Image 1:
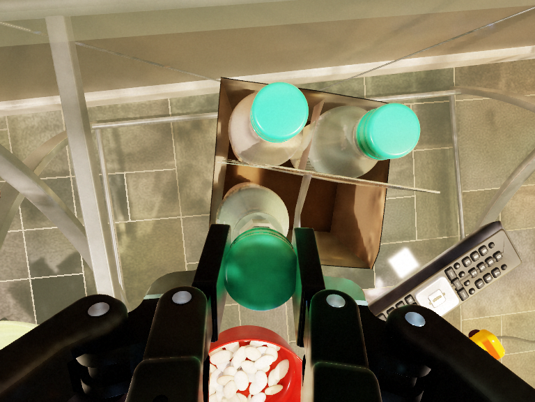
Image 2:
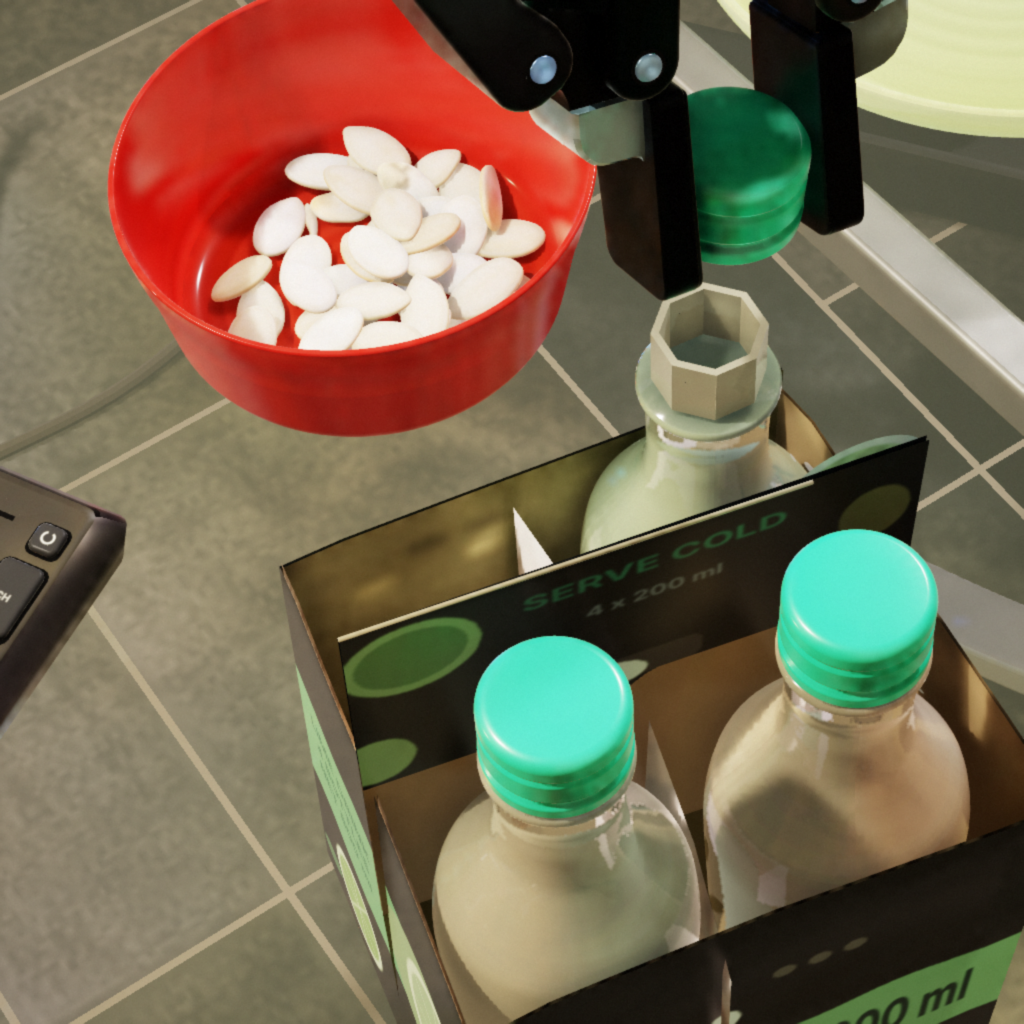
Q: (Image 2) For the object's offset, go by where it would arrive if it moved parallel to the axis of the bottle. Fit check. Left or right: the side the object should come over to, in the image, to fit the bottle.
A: Left
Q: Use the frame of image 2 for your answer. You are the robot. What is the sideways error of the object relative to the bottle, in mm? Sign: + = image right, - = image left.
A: +2.0 mm
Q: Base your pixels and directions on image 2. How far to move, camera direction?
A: 0.9 mm toward the camera.
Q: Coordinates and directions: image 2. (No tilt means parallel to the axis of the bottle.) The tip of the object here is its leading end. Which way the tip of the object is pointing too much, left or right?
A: It points too much to the left.
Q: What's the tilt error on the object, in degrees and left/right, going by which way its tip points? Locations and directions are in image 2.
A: 4.3° left
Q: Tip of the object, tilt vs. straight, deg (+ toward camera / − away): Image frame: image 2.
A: 2.0°
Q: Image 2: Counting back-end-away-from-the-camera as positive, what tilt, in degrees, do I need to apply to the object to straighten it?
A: -2.0 degrees
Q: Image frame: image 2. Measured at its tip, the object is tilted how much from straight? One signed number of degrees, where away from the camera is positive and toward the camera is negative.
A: -2.0°
